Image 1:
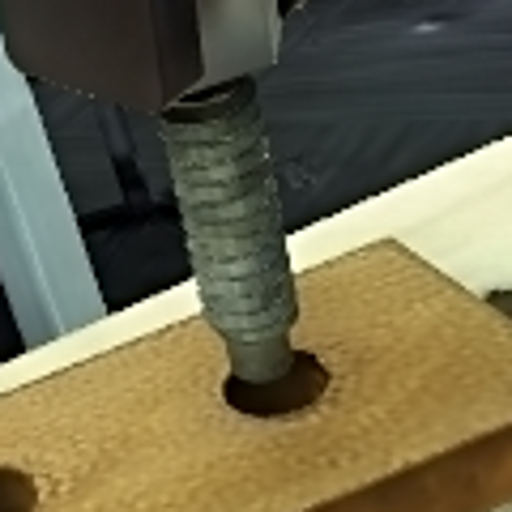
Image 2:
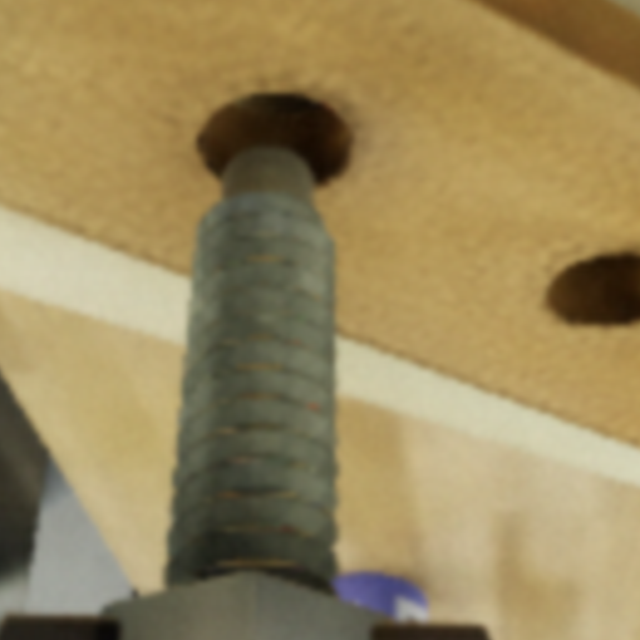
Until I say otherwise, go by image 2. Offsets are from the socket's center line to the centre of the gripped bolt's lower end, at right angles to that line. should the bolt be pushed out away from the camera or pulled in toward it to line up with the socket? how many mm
pulled in toward the camera, 1.8 mm
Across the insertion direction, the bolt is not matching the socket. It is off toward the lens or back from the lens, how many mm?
Back from the lens, 1.8 mm.
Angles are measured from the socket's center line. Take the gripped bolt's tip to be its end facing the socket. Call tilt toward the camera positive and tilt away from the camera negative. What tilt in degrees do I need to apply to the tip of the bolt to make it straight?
+7°
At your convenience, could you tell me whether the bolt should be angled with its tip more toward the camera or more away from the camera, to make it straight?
Toward
